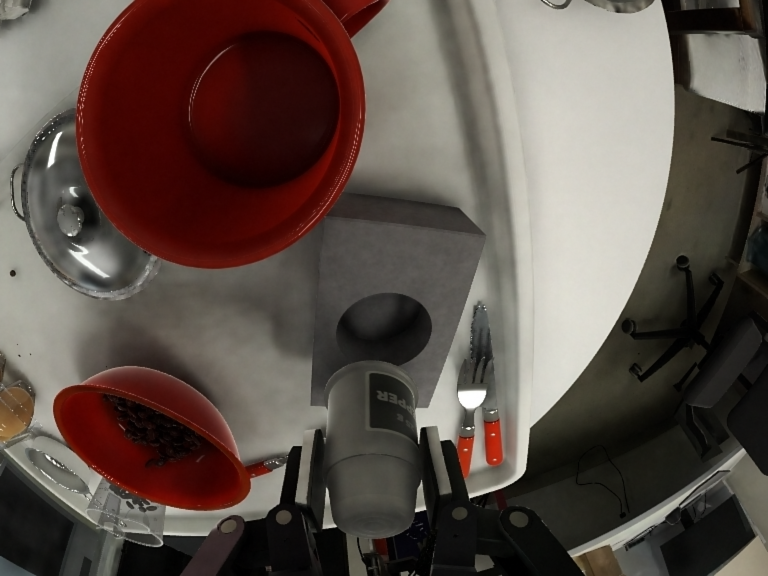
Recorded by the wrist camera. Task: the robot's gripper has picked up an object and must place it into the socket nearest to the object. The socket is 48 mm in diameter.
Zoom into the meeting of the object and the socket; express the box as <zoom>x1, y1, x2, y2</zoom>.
<zoom>140, 150, 550, 560</zoom>
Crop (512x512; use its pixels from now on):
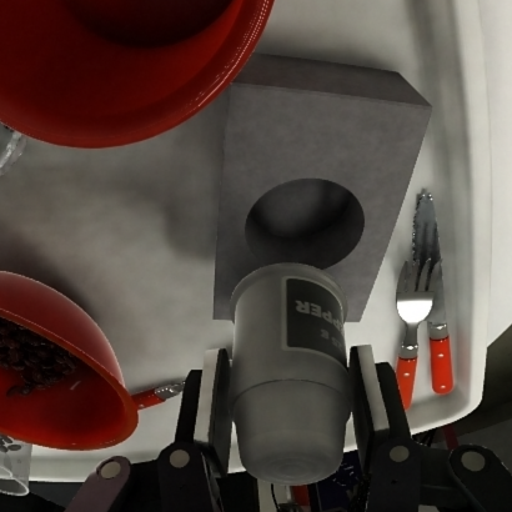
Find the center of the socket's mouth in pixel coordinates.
(305, 229)
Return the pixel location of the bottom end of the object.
(288, 308)
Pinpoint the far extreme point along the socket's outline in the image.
(311, 272)
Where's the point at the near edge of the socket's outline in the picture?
(298, 179)
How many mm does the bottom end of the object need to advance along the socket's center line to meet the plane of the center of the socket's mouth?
19.9 mm
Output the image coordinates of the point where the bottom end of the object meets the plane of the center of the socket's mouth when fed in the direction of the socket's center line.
(284, 273)
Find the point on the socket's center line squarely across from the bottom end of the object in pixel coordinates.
(312, 263)
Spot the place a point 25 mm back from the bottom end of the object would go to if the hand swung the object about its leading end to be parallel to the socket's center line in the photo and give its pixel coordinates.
(295, 359)
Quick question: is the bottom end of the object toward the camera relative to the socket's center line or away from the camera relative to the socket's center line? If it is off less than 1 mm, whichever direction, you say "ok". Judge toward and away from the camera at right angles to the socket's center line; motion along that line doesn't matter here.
away
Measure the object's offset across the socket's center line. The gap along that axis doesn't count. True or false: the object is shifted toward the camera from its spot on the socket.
False
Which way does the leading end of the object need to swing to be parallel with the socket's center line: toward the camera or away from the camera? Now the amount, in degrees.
7 deg toward
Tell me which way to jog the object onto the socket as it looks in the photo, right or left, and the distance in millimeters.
Right, 11.5 millimeters
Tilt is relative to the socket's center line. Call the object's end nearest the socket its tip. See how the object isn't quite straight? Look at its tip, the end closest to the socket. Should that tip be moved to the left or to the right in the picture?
Left
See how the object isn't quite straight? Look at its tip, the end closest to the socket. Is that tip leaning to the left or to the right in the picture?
Right
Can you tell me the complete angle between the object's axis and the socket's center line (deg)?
9
